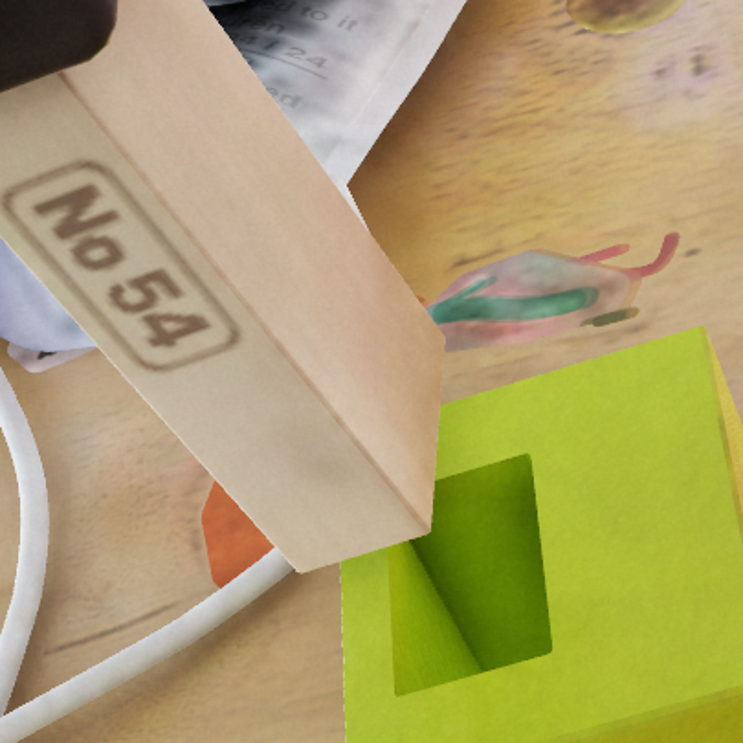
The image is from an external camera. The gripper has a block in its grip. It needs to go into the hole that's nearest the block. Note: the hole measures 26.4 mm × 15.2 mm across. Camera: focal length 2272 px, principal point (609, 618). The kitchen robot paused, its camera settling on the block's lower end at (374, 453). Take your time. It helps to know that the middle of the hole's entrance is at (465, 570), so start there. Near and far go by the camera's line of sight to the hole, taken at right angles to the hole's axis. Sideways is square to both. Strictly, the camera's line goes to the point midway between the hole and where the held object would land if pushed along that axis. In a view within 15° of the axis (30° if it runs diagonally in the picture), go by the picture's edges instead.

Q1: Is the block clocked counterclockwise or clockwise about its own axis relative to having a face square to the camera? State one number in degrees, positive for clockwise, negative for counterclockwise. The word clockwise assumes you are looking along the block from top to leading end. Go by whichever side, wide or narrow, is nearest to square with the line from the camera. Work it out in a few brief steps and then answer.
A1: Across its leading end, its midline runs from (311, 474) to (440, 432)
Square to the camera, that would run from (316, 499) to (433, 407)
So it's rolled about 31° clockwise
So: 31
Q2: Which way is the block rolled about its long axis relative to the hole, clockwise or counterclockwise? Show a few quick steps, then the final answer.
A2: Across its leading end, its midline runs from (311, 474) to (440, 432)
Matched to the hole, that would run from (310, 481) to (440, 425)
So it's rolled about 7° clockwise
So: clockwise
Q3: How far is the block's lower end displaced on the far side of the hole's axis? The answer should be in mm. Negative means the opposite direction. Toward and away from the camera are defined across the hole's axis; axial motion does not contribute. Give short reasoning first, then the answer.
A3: Leading end at (374, 453), hole at (465, 570)
Gap along the axis ≈ 12.5 mm
Pushed straight in, it lands at (423, 541)
Its miss has a component of 45.1 px away from the camera
Scale that way ≈ 7.19 px/mm
Offset = 45.1 / 7.19 = 6.3 mm
So: 6.3
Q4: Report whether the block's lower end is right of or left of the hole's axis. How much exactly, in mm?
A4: left, 2.2 mm
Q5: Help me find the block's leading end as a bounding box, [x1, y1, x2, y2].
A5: [298, 337, 447, 576]
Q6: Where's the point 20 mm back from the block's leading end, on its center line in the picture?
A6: (259, 308)
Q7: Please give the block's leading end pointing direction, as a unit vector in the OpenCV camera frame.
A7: [0.42, 0.57, 0.70]
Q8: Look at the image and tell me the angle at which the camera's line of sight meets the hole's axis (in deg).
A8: 46 degrees
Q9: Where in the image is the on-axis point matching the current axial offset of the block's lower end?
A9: (417, 482)
